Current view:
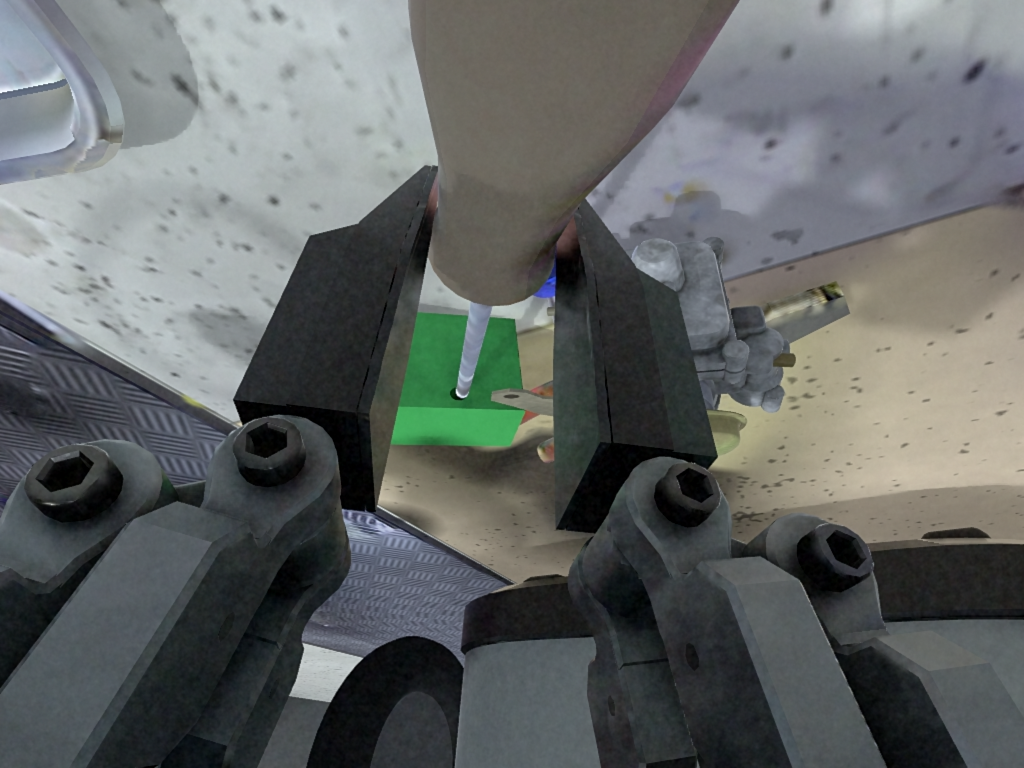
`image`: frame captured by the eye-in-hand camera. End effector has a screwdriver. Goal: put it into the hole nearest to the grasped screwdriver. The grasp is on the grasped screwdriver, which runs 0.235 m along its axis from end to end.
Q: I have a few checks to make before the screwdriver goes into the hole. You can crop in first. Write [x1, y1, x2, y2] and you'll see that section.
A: [420, 320, 520, 420]
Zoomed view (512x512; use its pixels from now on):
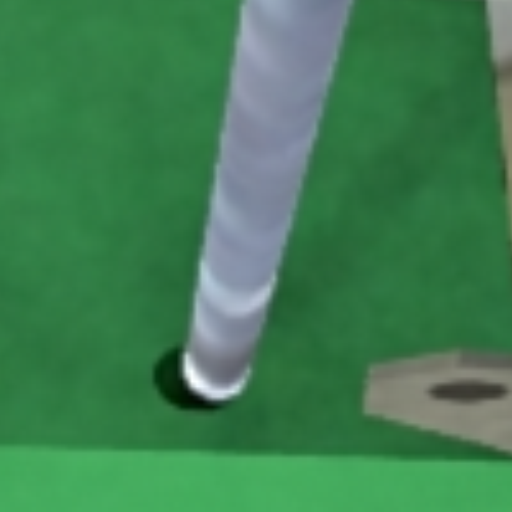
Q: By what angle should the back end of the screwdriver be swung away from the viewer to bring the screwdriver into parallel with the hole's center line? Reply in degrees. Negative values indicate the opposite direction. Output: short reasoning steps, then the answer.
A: If it were straight, the screwdriver would be seen about 33° from end-on
It's seen about 12° from end-on
Its back end leans 33 - 12 = 21° toward the viewer, so its leading end points away from the viewer
=> +21
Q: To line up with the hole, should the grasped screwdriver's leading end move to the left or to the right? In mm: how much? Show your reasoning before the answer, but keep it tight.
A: Leading end at [216, 368], hole at [195, 378]
Gap along the axis ≈ 2.0 mm
Pushed straight in, it lands at [213, 380]
Its miss has a component of 18.7 px to the right
Scale that way ≈ 11.61 px/mm
Offset = 18.7 / 11.61 = 1.6 mm
=> Left, 1.6 mm
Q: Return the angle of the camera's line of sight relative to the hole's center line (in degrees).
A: 33°
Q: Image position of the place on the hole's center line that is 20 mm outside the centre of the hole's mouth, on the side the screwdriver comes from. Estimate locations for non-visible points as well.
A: [225, 246]
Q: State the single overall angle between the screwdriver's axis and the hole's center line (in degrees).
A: 22°
